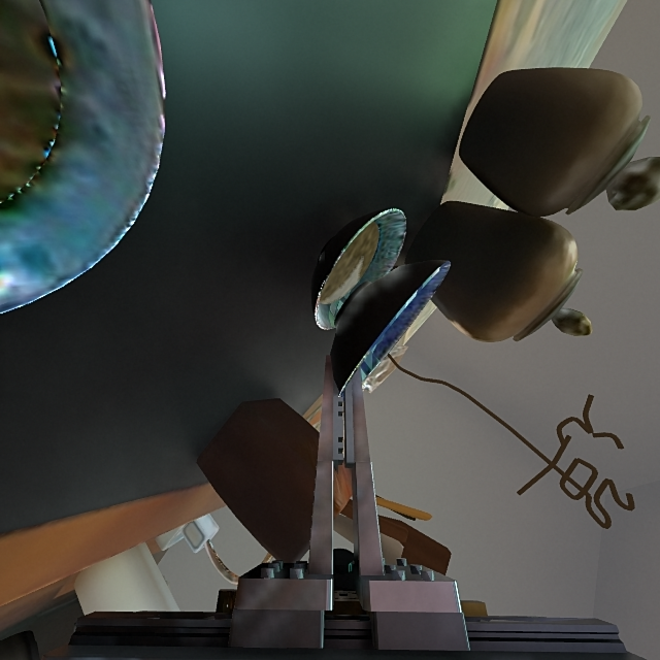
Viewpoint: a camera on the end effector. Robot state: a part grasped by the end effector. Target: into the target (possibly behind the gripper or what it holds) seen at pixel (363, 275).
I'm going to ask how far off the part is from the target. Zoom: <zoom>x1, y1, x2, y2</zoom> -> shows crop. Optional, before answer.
<zoom>180, 90, 590, 500</zoom>
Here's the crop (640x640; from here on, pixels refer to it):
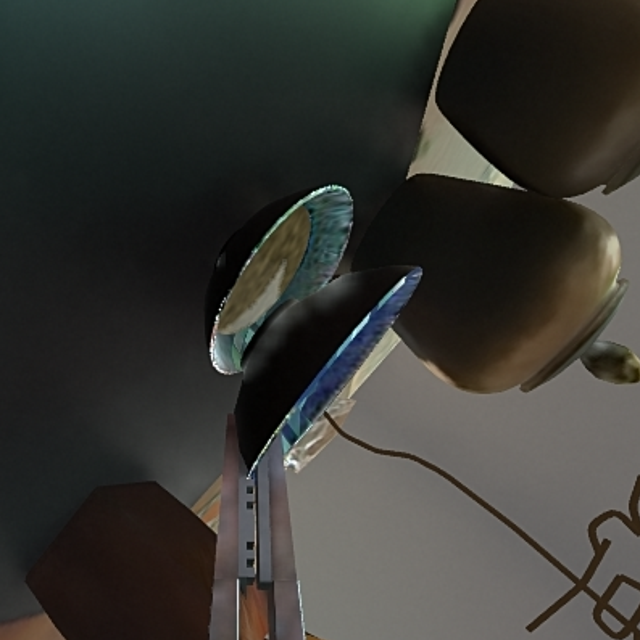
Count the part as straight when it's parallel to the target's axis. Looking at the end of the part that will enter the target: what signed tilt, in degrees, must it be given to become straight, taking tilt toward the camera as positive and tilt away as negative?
-4°
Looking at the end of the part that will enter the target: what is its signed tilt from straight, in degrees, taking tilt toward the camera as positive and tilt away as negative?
4°
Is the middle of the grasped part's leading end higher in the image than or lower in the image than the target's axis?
Lower
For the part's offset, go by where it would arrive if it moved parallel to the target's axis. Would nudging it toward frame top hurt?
No
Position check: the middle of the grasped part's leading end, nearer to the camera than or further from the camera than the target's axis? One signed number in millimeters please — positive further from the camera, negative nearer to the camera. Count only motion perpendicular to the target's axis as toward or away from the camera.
-30.7
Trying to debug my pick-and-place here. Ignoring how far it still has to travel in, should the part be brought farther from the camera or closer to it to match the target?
Farther
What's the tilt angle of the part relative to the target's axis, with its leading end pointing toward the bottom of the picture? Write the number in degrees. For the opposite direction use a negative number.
0
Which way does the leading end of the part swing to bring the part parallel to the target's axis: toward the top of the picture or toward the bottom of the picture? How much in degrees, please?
0°
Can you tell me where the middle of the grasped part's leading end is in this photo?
(268,334)
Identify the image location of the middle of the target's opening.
(286,290)
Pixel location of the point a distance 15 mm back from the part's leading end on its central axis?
(304,361)
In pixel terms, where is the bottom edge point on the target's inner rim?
(228,370)
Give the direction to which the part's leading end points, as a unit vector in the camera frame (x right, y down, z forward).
[-0.75, -0.61, 0.27]
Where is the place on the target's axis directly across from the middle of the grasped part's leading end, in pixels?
(318,312)
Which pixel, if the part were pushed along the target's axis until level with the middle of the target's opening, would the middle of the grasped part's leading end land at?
(233,308)
